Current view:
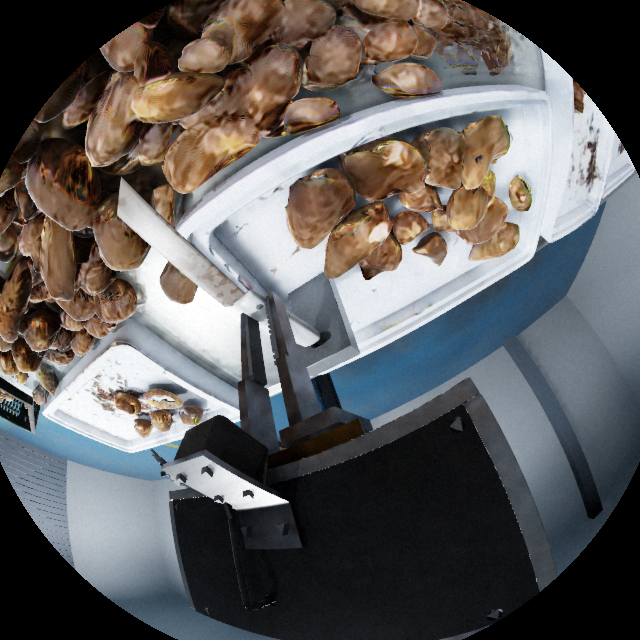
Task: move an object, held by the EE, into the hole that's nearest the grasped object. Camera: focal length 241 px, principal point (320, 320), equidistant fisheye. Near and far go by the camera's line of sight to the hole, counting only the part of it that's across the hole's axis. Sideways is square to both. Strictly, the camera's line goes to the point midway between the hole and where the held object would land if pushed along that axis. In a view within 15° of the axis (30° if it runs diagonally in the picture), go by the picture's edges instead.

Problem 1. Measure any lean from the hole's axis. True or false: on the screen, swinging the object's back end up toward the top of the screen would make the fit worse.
False
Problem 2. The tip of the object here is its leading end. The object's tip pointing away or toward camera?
away
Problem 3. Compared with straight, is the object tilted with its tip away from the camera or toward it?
It's tilted with its tip away from the camera.
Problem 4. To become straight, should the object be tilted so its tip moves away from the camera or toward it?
It should be tilted so its tip moves toward the camera.
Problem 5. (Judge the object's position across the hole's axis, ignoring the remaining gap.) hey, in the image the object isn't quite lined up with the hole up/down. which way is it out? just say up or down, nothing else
down
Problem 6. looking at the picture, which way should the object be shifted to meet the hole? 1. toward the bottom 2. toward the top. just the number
2
